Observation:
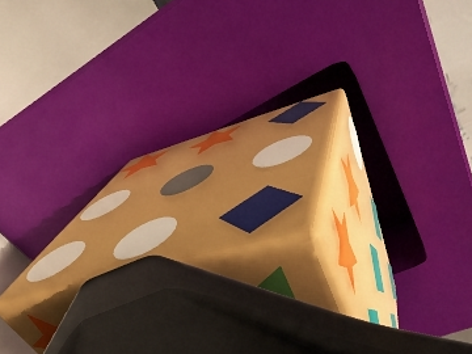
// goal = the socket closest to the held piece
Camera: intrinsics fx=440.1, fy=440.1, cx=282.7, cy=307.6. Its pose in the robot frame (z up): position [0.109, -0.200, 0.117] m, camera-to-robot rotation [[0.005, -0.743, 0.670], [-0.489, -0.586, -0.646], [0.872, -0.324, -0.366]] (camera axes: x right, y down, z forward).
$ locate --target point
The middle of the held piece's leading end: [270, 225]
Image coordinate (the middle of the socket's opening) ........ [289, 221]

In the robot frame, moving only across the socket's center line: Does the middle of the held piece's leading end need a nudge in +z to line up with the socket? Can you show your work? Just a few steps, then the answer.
Move right ≈ 5.2 mm, along [-0.07, -0.58, 0.81]
Move away from the camera ≈ -0.5 mm, along [-0.09, -0.81, -0.58]
z: 5.2 × 0.81 + -0.5 × -0.58 = 4.5 mm
Final answer: Yes

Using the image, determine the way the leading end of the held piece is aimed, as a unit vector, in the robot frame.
[0.99, -0.14, 0.08]

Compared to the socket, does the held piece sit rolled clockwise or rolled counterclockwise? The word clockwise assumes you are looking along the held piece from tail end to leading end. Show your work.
Across its leading end, its midline runs from [182, 247] to [373, 199]
Matched to the socket, that would run from [189, 258] to [368, 185]
So it's rolled about 8° clockwise
Final answer: Clockwise

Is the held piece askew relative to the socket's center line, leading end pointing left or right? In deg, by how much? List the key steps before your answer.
Leading end at [270, 225]
20 mm back along its center line: [256, 269]
If it were straight, that would be at [263, 269]
The difference has a component of 6.7 px left
At about 4.13 px/mm, that's 6.7 / 4.13 = 1.6 mm
Its tail end leans asin(1.6 / 20) = 5° that way, so its leading end points right
Final answer: Right, 5°

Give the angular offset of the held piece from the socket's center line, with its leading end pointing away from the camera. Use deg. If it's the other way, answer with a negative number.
-1

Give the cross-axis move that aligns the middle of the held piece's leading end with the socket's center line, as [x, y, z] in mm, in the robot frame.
[-0.3, -2.6, 4.5]

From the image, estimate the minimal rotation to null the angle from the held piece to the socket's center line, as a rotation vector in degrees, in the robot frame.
[1, 5, 2]

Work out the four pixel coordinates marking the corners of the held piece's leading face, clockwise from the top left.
[129, 159], [343, 84], [395, 284], [223, 315]

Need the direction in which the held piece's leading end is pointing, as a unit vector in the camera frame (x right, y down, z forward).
[0.14, -0.67, 0.72]

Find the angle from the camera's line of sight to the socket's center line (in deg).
31°

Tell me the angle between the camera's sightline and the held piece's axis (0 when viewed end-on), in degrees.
34°

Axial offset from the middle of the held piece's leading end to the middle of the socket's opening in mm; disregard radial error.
2.7 mm

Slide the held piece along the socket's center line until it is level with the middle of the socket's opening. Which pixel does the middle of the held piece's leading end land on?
[271, 220]
